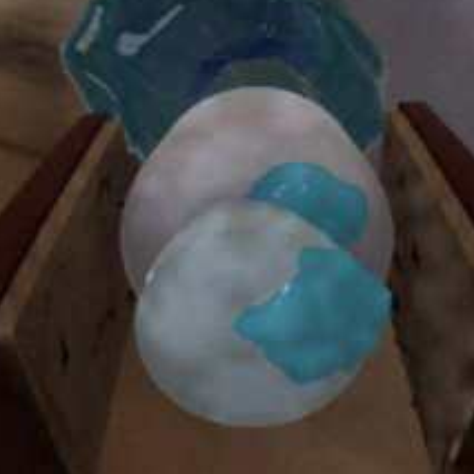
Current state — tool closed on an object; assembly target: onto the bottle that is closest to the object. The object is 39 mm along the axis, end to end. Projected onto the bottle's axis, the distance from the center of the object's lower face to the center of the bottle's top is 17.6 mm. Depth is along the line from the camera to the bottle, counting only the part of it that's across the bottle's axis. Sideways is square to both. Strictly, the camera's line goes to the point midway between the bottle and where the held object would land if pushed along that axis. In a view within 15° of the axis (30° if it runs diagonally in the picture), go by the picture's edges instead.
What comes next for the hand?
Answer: Swing the object's rear end 6° right and 12° farther from the camera, pivoting on its leading end. Shift the object 6.1 mm right and 3.0 mm farther from the camera. Then slide it straight on.
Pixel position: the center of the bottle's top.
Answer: (277, 149)
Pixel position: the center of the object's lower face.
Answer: (256, 194)
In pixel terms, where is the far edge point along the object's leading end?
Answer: (299, 282)
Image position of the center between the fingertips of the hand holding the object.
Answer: (256, 191)
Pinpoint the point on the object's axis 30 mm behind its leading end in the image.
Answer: (256, 288)
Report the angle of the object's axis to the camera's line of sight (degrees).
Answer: 17°
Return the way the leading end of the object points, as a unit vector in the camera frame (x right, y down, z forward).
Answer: [-0.02, -0.36, 0.93]
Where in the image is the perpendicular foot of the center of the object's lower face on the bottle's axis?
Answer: (302, 191)
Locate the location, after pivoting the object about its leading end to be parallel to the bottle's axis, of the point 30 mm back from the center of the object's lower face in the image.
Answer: (310, 324)
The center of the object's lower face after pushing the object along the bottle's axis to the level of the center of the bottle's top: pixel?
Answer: (238, 151)
